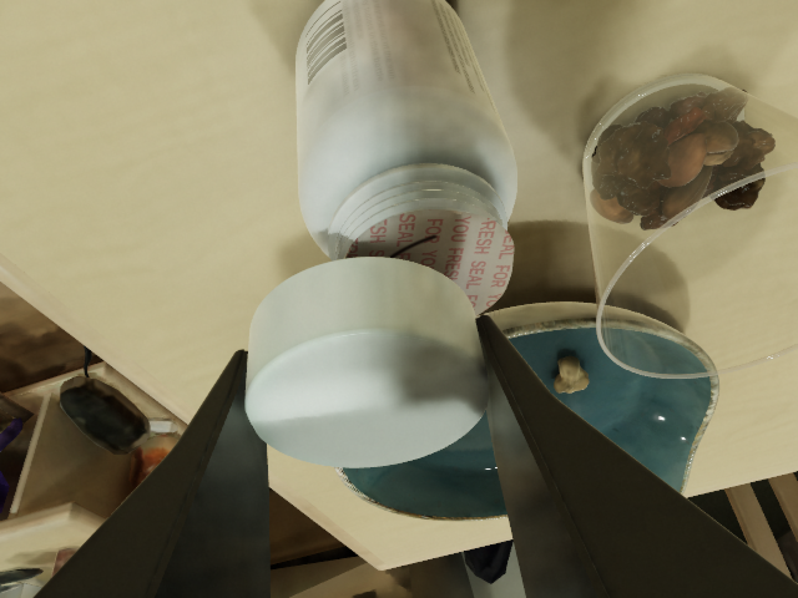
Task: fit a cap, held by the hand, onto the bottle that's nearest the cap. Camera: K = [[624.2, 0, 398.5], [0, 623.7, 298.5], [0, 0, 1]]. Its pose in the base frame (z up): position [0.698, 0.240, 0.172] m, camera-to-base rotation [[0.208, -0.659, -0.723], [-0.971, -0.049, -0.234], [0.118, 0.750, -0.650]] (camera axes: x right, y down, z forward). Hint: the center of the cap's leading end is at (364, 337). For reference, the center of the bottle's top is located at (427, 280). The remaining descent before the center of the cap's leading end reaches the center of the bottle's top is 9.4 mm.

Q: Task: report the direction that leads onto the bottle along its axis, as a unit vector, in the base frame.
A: [0.00, 0.00, -1.00]
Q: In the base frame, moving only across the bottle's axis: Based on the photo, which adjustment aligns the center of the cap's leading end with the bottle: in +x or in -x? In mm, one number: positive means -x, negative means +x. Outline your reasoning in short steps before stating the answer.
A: Move right ≈ 14.3 mm, along [0.30, -0.95, 0.00]
Move away from the camera ≈ -3.3 mm, along [-0.95, -0.30, 0.00]
x: 14.3 × 0.3 + -3.3 × -0.95 = 7.4 mm
So: -7.4
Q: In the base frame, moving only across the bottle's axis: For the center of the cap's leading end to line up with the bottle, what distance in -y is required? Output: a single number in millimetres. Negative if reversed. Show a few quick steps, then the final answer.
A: Move right ≈ 14.3 mm, along [0.30, -0.95, 0.00]
Move away from the camera ≈ -3.3 mm, along [-0.95, -0.30, 0.00]
y: 14.3 × -0.95 + -3.3 × -0.3 = -12.6 mm
So: 12.6
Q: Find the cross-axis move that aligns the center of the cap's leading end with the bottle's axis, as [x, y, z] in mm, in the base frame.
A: [7.4, -12.6, 0.0]
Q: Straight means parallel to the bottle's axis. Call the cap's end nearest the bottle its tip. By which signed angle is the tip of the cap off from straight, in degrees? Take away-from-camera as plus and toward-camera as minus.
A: +2°
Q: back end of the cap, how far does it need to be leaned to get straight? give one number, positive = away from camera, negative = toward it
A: +2°
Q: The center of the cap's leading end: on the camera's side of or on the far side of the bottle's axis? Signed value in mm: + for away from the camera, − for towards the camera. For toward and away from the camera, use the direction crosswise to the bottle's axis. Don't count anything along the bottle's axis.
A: 3.3
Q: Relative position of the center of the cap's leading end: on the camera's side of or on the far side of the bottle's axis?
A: far side
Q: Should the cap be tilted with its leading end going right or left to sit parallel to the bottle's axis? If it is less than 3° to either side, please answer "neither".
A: neither
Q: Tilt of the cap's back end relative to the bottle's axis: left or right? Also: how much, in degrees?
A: 1° left
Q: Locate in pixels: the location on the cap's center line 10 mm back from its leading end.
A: (367, 378)
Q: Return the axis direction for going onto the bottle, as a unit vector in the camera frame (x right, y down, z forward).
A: [-0.12, -0.75, 0.65]
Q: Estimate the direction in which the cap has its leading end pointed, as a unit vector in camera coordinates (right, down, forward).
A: [-0.10, -0.73, 0.67]
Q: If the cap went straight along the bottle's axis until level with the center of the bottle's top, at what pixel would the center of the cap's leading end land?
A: (360, 301)
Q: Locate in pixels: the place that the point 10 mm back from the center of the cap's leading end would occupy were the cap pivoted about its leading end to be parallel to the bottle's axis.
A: (369, 379)
